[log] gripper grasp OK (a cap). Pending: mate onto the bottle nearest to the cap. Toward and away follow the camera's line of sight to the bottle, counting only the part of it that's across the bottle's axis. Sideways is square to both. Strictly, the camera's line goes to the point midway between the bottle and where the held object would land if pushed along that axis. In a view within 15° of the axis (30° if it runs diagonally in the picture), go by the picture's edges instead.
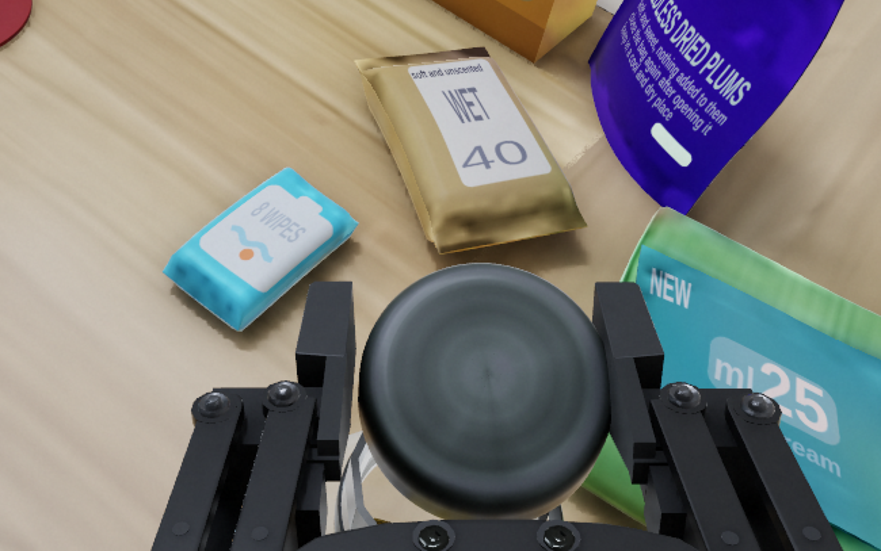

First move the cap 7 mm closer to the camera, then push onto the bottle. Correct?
Not yet. Tilt the cap's rear end 2 degrees right and 15 degrees farther from the camera, pivoting on its lower end. Then make that move, and guide it straight on.
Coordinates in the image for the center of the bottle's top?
[452, 477]
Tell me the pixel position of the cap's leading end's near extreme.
[435, 517]
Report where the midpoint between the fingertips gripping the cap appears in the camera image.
[473, 325]
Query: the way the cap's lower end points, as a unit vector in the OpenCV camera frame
[0.00, 0.53, 0.84]
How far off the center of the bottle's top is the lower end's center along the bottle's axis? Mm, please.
14 mm
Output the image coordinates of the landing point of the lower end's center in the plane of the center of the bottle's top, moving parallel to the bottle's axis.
[465, 441]
